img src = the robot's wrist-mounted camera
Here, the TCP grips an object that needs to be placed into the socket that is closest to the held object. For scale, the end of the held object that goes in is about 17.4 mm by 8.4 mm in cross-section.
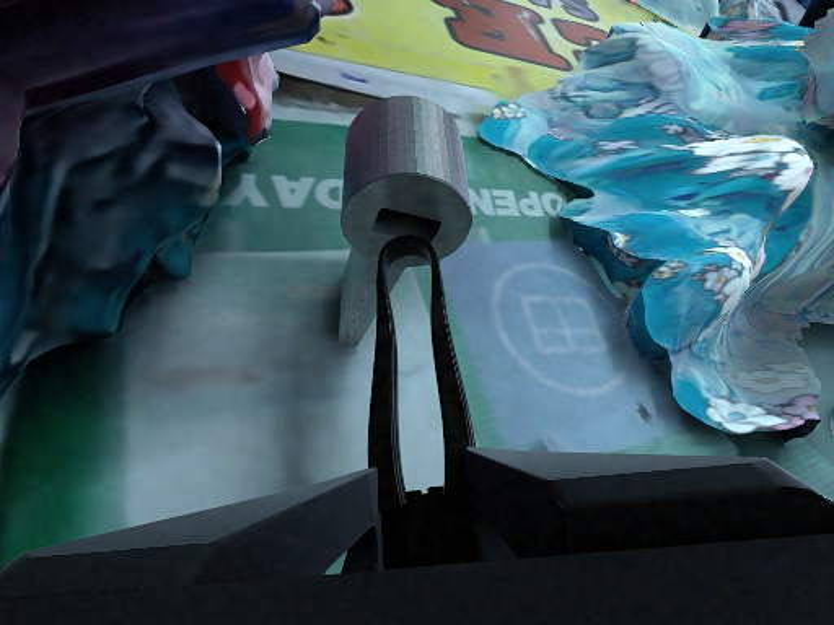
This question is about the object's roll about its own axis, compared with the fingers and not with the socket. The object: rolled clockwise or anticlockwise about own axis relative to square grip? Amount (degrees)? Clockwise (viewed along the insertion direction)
0°
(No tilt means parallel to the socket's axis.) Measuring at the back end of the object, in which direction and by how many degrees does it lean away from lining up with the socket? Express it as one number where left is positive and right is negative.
-2°
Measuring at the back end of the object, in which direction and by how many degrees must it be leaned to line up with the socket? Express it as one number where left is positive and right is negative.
+2°
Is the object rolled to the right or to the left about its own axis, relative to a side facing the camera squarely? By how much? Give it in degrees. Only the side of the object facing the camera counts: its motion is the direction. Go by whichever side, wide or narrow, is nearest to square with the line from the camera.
Left, 3°
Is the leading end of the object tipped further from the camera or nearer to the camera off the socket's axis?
Nearer
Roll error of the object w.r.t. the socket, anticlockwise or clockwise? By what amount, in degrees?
Anticlockwise, 25°
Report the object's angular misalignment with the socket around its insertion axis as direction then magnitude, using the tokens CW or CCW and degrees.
CCW 25
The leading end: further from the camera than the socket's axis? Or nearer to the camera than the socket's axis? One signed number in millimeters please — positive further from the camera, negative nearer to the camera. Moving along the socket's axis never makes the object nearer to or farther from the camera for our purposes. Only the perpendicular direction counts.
+4.0
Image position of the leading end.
[406, 243]
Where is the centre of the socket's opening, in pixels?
[406, 226]
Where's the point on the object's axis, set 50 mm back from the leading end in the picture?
[419, 406]
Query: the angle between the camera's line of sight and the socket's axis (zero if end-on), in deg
46°
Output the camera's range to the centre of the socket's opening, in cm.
14.4 cm
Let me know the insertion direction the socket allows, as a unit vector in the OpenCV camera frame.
[-0.04, -0.83, 0.56]
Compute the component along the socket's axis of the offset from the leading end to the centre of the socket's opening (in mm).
2.9 mm
